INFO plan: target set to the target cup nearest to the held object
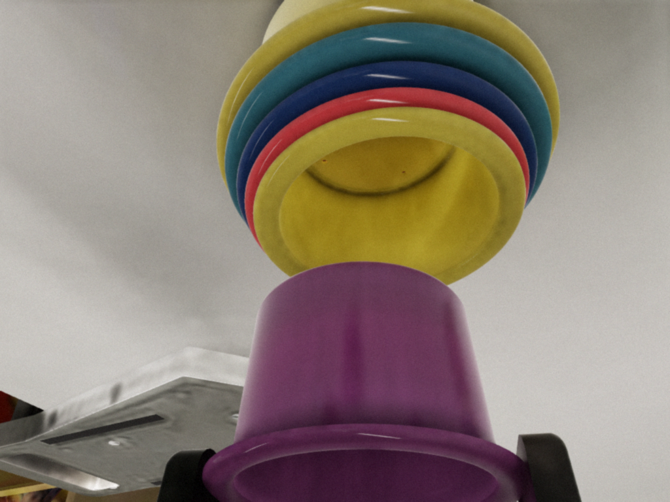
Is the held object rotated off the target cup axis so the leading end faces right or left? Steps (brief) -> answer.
Leading end at (360, 318)
30 mm back along its center line: (363, 447)
If it were straight, that would be at (371, 448)
The difference has a component of 7.8 px left
At about 5.07 px/mm, that's 7.8 / 5.07 = 1.5 mm
Its tail end leans asin(1.5 / 30) = 3° that way, so its leading end points right
Final answer: right
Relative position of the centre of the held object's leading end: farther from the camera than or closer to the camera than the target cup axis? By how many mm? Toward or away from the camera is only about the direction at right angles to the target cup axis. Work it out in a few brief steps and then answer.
Leading end at (360, 318), target cup at (388, 227)
Gap along the axis ≈ 18.8 mm
Pushed straight in, it lands at (355, 256)
Its miss has a component of 24.6 px farther from the camera
Scale that way ≈ 2.57 px/mm
Offset = 24.6 / 2.57 = 9.6 mm
Final answer: 9.6 mm farther
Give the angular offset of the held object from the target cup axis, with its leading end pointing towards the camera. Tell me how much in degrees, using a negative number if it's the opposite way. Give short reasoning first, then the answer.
Leading end at (360, 318)
30 mm back along its center line: (363, 447)
If it were straight, that would be at (371, 448)
The difference has a component of 1.2 px closer to the camera
At about 1.73 px/mm, that's 1.2 / 1.73 = 0.7 mm
Its tail end leans asin(0.7 / 30) = 1° that way, so its leading end points farther from the camera
Final answer: -1
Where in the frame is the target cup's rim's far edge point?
(393, 291)
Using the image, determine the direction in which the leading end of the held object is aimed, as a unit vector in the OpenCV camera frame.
[0.02, -0.76, 0.65]
